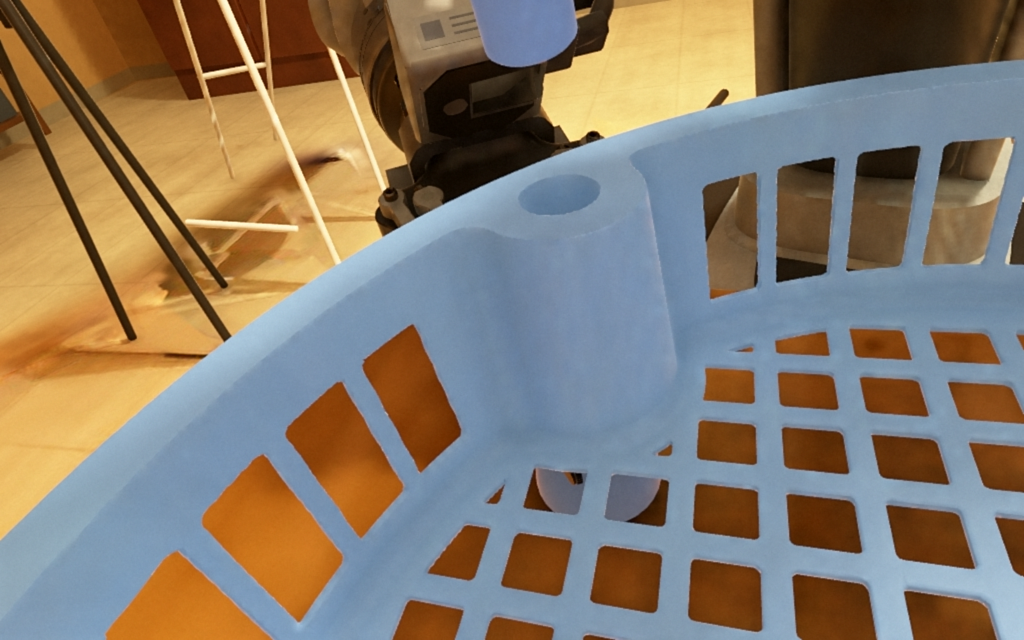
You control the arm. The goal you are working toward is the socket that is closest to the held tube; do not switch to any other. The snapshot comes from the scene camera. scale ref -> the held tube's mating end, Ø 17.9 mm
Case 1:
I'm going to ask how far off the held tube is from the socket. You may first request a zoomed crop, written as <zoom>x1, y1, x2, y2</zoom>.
<zoom>370, 0, 690, 320</zoom>
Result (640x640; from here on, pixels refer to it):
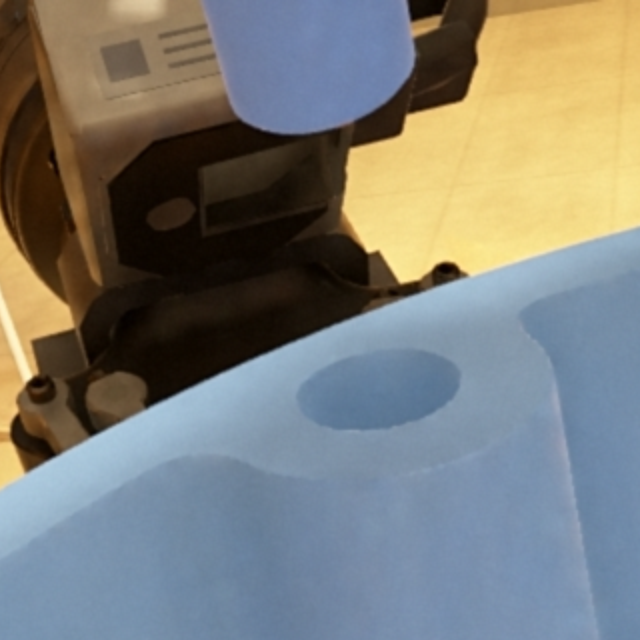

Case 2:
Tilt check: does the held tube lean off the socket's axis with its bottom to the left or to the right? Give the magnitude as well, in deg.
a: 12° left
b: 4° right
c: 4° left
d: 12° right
b

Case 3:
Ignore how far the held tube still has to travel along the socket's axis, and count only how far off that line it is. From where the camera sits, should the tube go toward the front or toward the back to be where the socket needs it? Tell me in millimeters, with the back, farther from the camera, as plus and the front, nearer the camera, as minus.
+2.2 mm

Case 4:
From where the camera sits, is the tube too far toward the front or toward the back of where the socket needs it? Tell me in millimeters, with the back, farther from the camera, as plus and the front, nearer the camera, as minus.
-2.2 mm

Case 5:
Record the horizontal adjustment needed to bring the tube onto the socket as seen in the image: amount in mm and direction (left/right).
1.2 mm right

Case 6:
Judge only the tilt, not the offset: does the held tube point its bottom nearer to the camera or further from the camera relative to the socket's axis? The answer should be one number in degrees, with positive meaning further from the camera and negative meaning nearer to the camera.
+13

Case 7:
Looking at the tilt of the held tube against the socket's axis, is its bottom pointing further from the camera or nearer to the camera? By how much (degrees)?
13° further

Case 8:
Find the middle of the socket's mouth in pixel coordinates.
[378, 387]

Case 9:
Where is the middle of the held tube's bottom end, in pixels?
[323, 85]

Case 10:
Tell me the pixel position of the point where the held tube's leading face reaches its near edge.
[331, 134]

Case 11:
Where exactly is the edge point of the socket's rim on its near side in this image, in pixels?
[384, 428]

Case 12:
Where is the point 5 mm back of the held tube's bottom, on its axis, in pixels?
[312, 34]

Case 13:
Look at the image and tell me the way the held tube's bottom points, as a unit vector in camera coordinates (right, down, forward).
[0.24, 0.60, 0.76]

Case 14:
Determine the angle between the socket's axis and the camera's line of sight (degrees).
62

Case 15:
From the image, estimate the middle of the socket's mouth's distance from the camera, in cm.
14.4 cm

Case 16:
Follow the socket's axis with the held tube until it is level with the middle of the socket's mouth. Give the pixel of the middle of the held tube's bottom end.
[368, 398]

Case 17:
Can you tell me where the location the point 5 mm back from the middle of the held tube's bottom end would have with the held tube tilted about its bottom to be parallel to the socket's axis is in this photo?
[315, 29]
